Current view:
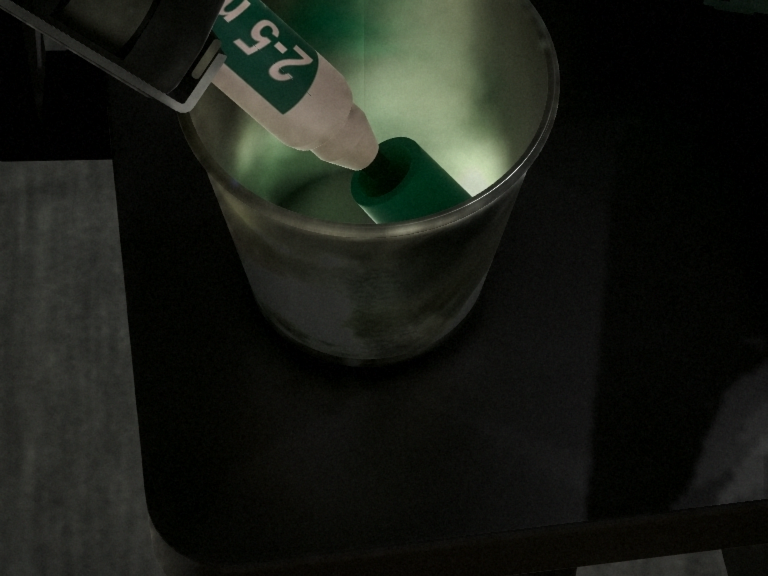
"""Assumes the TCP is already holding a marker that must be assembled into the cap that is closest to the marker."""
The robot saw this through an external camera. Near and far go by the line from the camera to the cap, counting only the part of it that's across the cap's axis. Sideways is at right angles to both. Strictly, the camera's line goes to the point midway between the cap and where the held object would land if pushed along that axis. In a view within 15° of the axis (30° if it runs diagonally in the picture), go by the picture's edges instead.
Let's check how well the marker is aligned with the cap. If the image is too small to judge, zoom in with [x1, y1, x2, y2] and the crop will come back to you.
[240, 40, 480, 280]
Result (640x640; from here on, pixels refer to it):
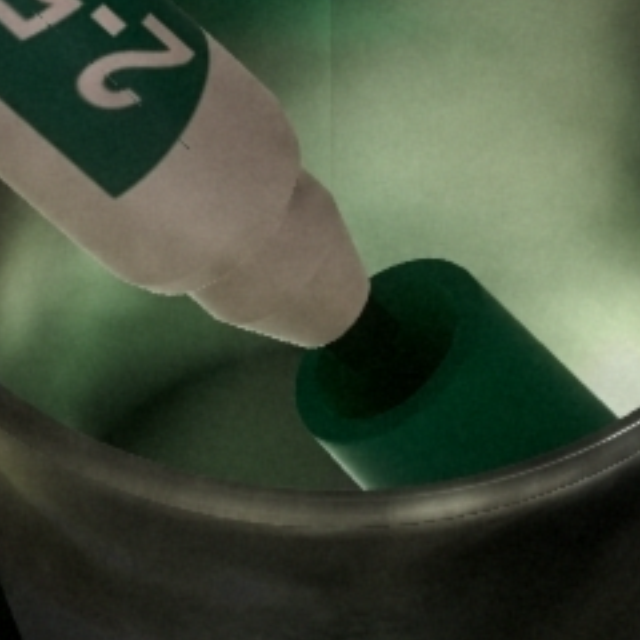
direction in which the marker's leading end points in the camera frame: [0.61, 0.51, 0.60]
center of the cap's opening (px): [385, 348]

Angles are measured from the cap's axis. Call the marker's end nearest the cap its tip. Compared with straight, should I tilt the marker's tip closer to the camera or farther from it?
Farther from the camera.

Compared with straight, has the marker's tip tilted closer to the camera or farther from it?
Closer to the camera.
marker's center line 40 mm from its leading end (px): [28, 30]

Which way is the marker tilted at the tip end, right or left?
Right
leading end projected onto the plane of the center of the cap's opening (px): [418, 381]
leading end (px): [387, 350]

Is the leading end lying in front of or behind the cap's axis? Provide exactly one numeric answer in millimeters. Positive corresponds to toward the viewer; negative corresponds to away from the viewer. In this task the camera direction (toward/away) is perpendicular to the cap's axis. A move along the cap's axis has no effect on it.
+5.5

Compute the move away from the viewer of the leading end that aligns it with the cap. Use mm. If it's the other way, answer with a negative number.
+5.5
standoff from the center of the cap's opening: 4.0 mm
